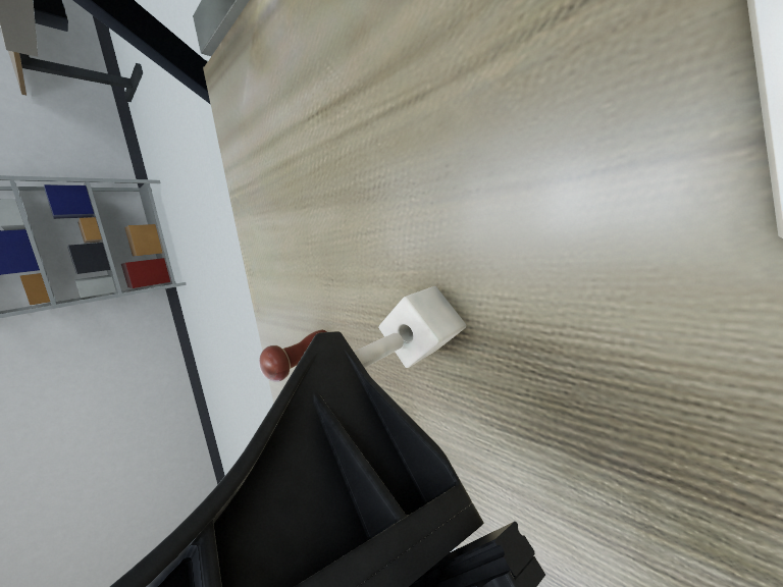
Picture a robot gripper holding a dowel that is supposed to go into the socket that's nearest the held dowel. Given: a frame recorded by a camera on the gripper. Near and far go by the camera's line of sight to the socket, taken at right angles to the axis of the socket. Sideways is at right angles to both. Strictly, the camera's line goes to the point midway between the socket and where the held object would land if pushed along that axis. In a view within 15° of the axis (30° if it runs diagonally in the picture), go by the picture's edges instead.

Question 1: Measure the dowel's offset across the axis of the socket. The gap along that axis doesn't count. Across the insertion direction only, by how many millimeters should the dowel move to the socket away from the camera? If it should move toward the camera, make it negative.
-5.0 mm
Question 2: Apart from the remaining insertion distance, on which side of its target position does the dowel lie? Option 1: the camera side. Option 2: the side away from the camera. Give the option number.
2
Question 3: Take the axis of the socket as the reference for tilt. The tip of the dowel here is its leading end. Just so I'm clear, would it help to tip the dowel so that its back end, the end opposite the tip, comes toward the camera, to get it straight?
No
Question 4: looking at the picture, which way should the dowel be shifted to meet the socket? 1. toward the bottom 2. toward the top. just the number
2
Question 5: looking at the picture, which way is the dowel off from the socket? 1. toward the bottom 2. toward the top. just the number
1
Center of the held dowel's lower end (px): [396, 340]
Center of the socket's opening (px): [404, 334]
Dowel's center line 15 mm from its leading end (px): [378, 349]
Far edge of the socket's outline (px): [398, 337]
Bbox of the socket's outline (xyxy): [397, 324, 412, 343]
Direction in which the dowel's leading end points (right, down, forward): [0.61, -0.18, 0.77]
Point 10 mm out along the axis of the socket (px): [392, 340]
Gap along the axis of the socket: 2.6 mm
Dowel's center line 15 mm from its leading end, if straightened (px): [376, 350]
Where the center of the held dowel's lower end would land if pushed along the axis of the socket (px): [400, 339]
